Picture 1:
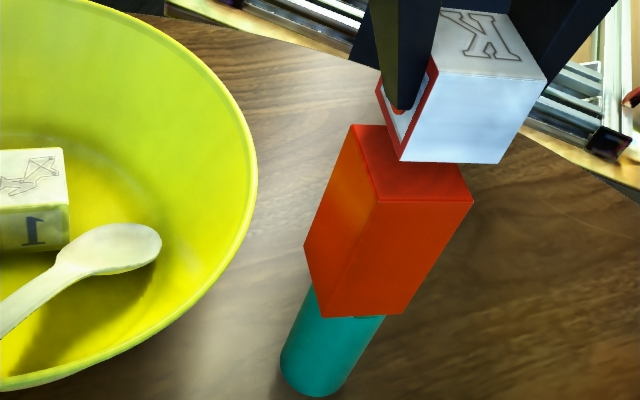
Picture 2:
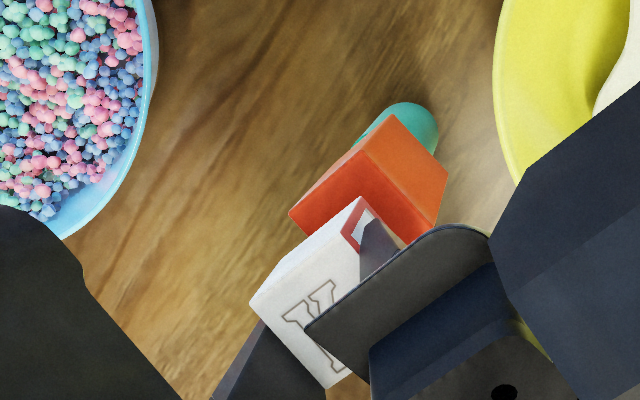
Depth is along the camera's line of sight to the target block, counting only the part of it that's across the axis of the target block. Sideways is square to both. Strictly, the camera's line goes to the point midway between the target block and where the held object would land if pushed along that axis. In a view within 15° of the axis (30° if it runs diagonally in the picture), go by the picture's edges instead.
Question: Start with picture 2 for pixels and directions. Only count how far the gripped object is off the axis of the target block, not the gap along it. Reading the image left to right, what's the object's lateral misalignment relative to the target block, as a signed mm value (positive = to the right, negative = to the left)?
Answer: +5.4 mm
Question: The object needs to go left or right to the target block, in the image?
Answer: Left
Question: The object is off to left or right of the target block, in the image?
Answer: Right
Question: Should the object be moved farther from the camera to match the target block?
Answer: No
